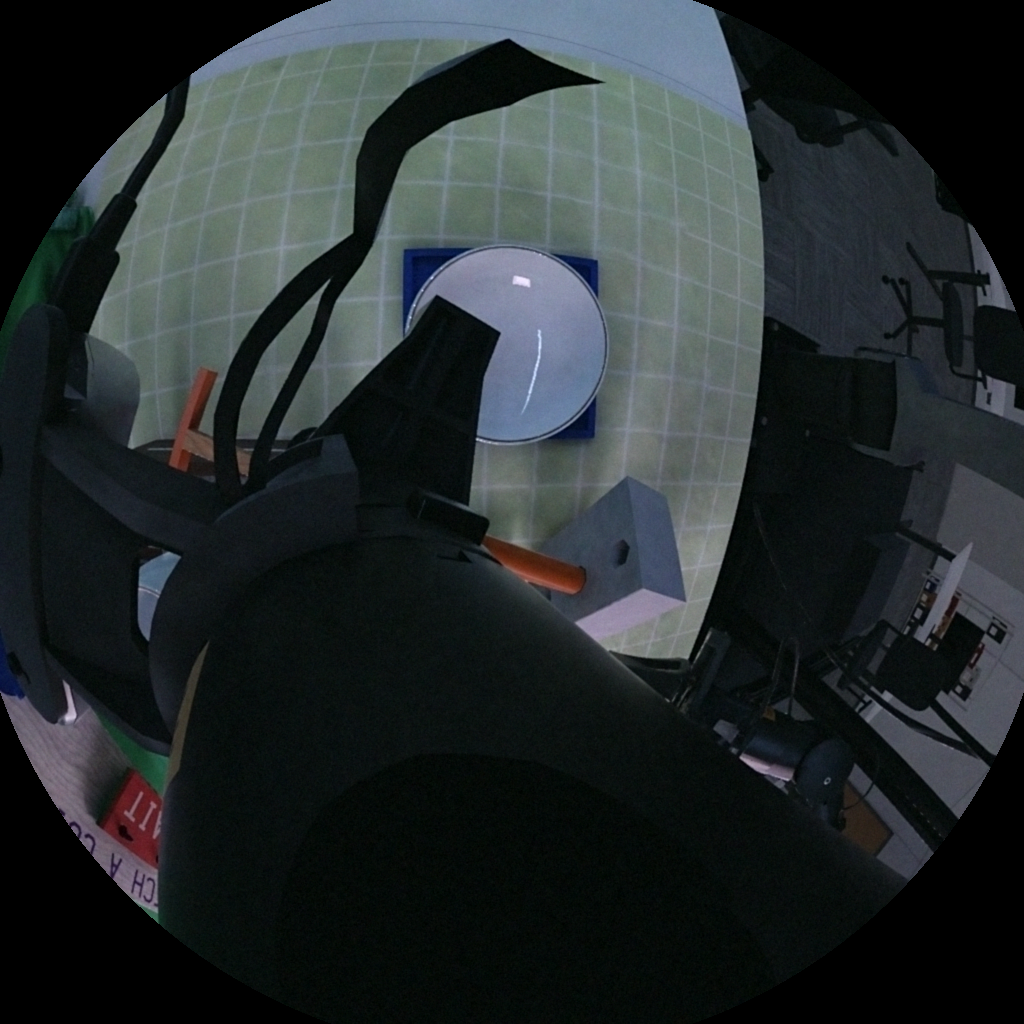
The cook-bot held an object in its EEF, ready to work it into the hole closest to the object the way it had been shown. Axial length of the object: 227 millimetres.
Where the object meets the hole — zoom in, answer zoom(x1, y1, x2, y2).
zoom(480, 490, 650, 660)
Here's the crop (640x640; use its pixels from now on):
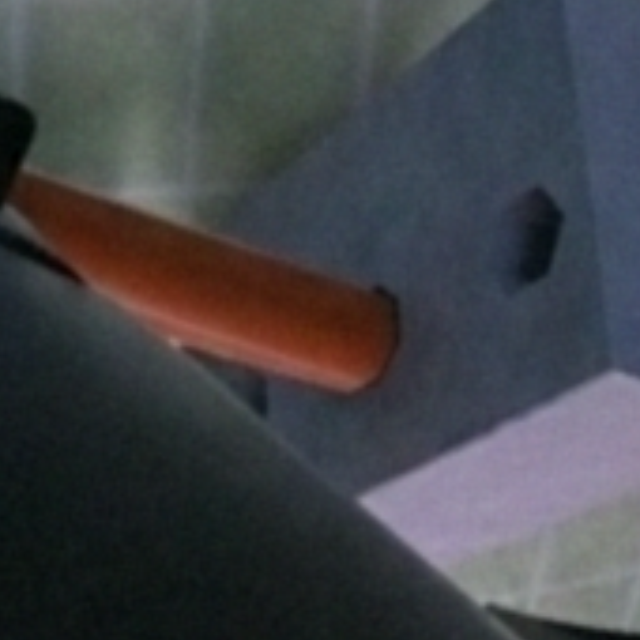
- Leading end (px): x=359, y=340
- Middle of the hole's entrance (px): x=366, y=339
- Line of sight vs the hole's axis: 57°
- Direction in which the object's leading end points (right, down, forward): [0.81, 0.33, 0.48]
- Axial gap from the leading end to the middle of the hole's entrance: 9.4 mm
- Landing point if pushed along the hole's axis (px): x=405, y=354

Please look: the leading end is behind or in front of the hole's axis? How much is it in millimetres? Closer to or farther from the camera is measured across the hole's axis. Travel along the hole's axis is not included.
In front, 12.6 mm

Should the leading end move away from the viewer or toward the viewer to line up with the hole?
Away

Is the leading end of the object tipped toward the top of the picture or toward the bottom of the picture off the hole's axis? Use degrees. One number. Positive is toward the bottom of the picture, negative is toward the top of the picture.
0

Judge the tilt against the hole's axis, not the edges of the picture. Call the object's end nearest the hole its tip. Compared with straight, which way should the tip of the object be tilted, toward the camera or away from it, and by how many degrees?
Toward the camera, 9°

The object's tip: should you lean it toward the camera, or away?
toward
